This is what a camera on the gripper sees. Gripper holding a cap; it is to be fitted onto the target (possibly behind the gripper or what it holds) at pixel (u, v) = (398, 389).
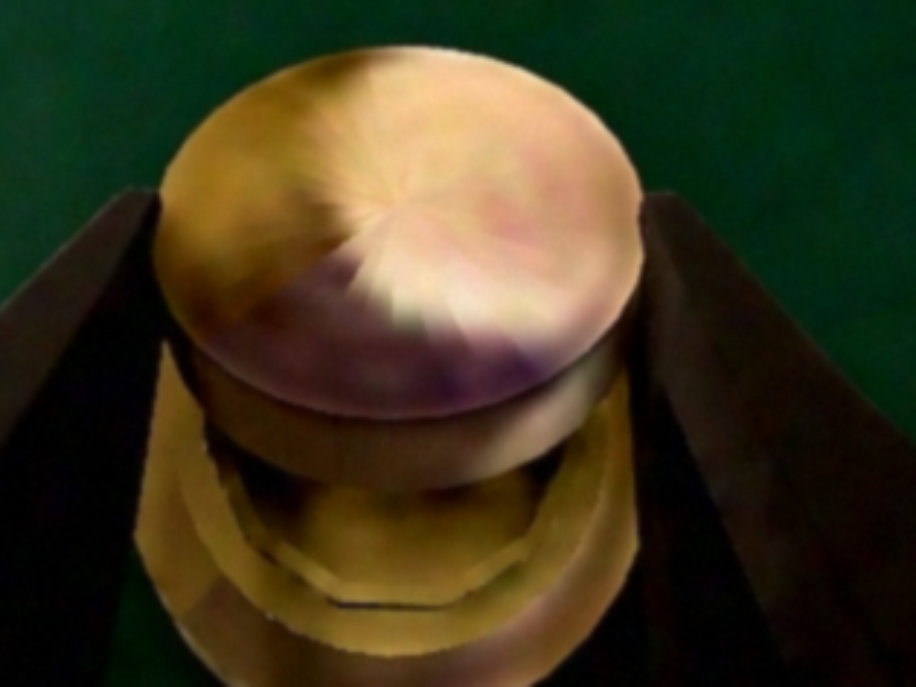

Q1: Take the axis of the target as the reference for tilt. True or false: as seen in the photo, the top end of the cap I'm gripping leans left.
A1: True
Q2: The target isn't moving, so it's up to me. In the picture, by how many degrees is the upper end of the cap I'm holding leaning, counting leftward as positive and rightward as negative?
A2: 12°
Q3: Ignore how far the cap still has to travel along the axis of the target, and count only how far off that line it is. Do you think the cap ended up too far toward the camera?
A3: No
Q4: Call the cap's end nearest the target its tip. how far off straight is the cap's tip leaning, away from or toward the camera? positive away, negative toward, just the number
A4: -21°
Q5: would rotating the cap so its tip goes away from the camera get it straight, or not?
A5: yes
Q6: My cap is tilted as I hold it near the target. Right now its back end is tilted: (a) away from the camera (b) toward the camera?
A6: a
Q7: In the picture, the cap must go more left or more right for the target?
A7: More right
